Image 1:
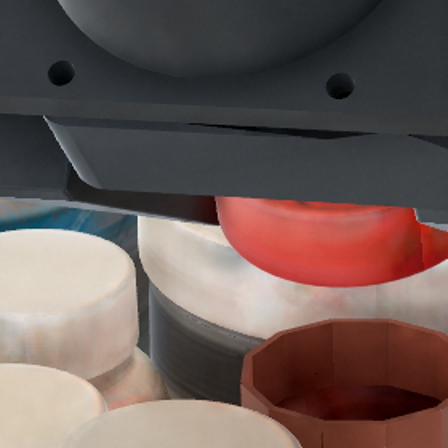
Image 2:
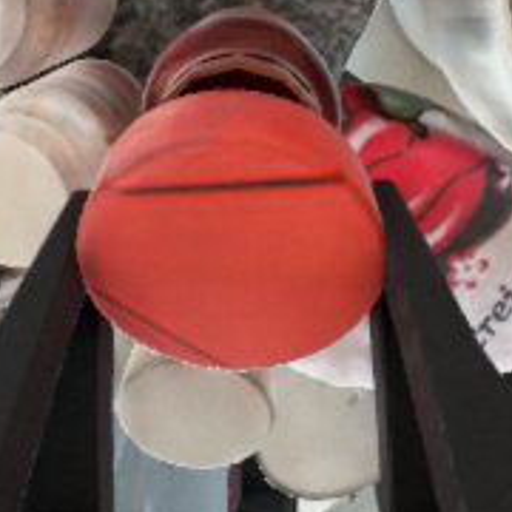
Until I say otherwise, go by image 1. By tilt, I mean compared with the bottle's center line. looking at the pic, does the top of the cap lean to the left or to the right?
left
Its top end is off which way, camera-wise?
Toward the camera.
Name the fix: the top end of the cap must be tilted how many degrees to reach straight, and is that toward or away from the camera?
14 degrees away from the camera
